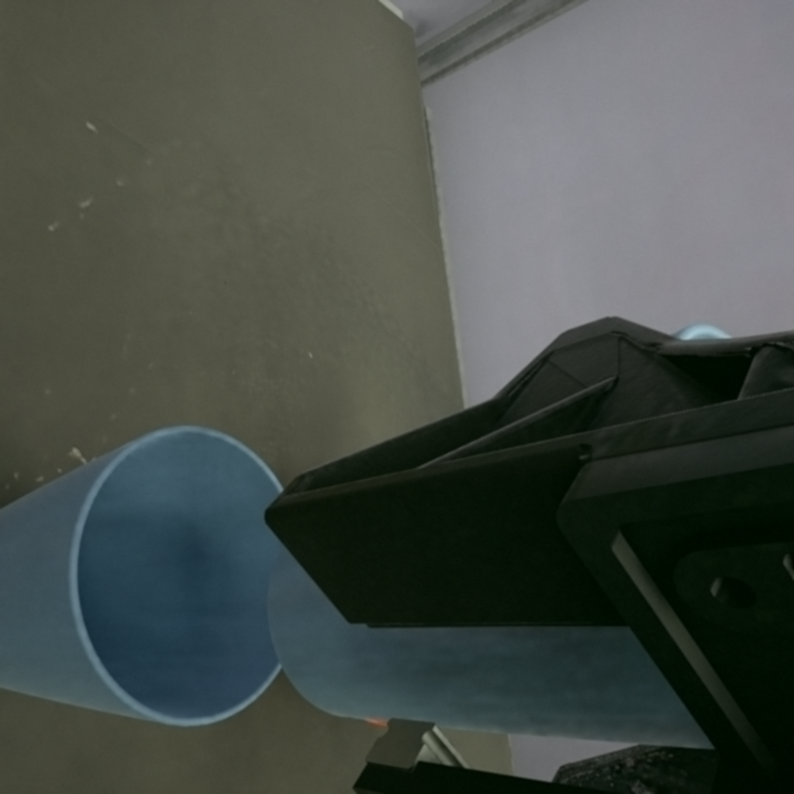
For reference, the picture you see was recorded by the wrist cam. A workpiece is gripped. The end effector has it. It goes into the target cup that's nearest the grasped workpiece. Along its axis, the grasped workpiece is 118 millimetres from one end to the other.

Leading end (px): (346, 610)
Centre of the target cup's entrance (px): (205, 568)
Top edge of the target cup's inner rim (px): (197, 432)
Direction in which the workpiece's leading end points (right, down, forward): [-0.71, 0.31, 0.63]
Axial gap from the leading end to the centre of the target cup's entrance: 38.5 mm
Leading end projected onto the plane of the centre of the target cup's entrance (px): (250, 618)

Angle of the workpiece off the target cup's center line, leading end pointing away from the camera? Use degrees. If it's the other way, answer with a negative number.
6

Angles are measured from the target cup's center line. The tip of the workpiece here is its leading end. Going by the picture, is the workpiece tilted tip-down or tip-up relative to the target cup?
tip-down

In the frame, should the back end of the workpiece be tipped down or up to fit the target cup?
down

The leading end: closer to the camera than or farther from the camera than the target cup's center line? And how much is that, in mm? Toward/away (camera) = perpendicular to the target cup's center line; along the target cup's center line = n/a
16.4 mm farther

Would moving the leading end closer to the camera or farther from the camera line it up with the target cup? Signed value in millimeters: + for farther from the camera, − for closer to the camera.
-16.4
